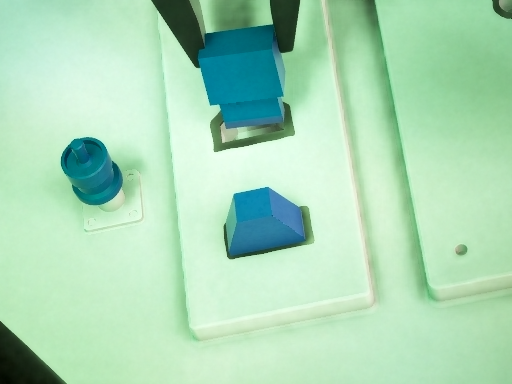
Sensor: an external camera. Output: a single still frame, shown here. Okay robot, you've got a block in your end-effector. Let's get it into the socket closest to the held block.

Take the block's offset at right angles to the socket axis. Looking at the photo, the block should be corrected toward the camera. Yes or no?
No
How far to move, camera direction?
1 mm away from the camera.
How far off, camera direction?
1 mm too close to the camera.
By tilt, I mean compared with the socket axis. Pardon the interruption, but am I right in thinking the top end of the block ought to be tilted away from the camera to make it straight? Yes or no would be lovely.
No
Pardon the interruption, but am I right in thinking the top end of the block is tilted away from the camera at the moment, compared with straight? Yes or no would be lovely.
Yes
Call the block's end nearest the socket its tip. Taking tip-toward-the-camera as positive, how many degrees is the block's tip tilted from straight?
20 degrees
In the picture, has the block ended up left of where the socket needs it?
No
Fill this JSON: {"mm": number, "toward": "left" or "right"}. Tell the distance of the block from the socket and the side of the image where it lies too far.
{"mm": 2, "toward": "right"}
